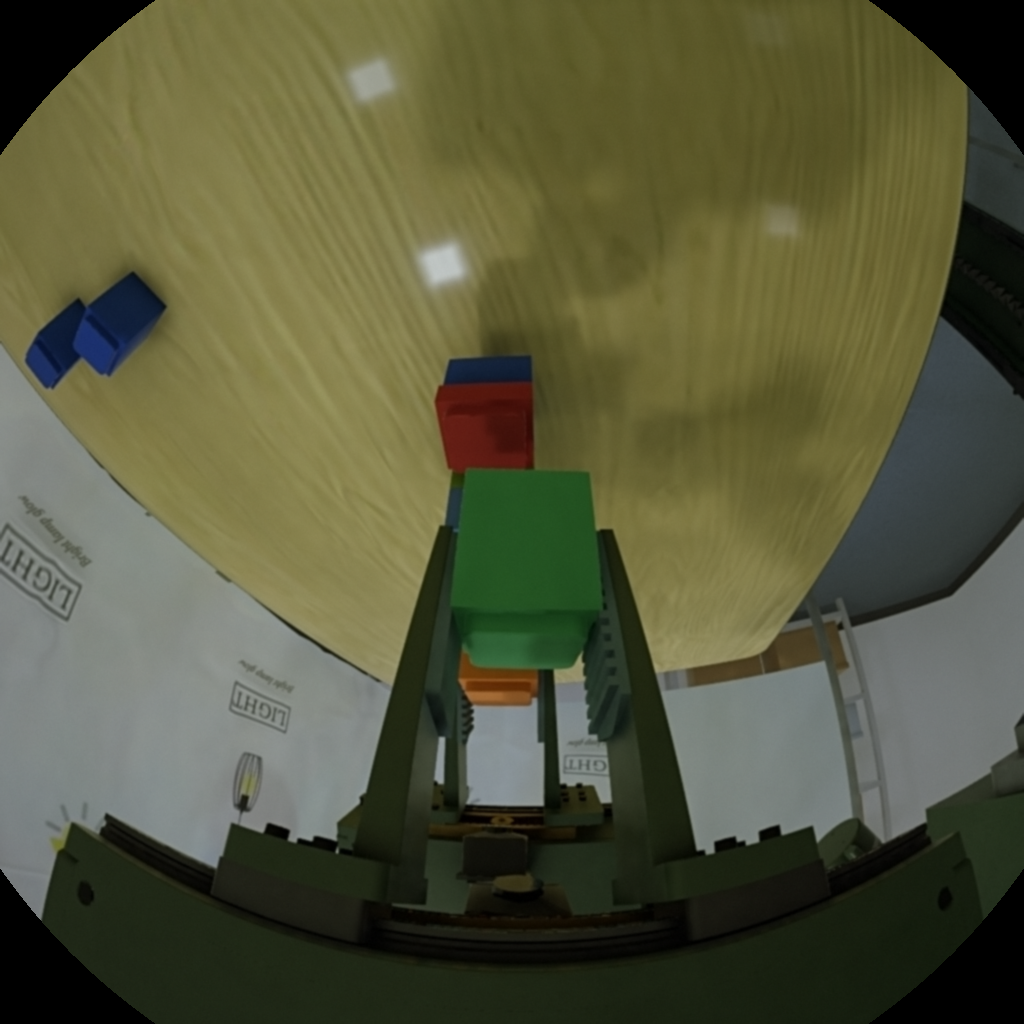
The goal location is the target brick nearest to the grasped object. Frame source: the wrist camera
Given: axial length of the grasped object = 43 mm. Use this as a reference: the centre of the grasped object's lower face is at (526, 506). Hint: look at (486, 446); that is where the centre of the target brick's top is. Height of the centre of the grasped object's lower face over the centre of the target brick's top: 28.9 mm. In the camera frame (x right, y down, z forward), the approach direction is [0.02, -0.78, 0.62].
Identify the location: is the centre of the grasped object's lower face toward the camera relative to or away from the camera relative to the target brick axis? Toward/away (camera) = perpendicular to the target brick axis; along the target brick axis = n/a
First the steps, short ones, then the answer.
Leading end at (526, 506), target brick at (486, 446)
Gap along the axis ≈ 28.9 mm
Pushed straight on, it lands at (525, 438)
Its miss has a component of 9.0 px toward the camera
Scale that way ≈ 2.2 px/mm
Offset = 9.0 / 2.2 = 4.1 mm
Final answer: toward

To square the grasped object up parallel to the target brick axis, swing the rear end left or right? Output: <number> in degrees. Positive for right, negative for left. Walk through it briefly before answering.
Leading end at (526, 506)
30 mm back along its center line: (524, 603)
If it were straight, that would be at (526, 601)
The difference has a component of 0.8 px left
At about 4.04 px/mm, that's 0.8 / 4.04 = 0.2 mm
Its rear end leans asin(0.2 / 30) = 0° that way
Final answer: 0

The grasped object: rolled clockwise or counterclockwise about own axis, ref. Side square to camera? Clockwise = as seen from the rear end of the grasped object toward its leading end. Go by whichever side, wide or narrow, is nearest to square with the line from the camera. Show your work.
Across its leading end, its midline runs from (470, 505) to (581, 508)
Square to the camera, that would run from (470, 506) to (581, 507)
So it's rolled about 2° clockwise
Final answer: clockwise

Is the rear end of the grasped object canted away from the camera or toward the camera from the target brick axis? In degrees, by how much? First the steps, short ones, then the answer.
If it were straight, the grasped object would be seen about 51° from end-on
It's seen about 53° from end-on
Its rear end leans 53 - 51 = 2° away from the camera, so its leading end points toward the camera
Final answer: away, 2°

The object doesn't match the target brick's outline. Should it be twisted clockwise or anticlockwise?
anticlockwise

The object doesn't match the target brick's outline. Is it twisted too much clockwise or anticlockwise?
clockwise

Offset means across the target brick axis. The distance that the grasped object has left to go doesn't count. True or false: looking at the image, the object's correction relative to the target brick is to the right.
False

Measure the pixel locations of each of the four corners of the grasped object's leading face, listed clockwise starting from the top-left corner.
(466, 467), (589, 471), (574, 538), (473, 536)

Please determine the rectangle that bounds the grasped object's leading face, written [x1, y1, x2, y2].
[466, 467, 589, 538]

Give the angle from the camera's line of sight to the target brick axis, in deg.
43°

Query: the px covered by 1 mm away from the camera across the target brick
2.2

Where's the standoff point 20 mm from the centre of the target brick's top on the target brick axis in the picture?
(482, 490)

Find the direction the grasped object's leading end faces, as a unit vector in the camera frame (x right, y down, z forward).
[0.03, -0.80, 0.59]

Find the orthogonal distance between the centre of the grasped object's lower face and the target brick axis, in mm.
13.8 mm
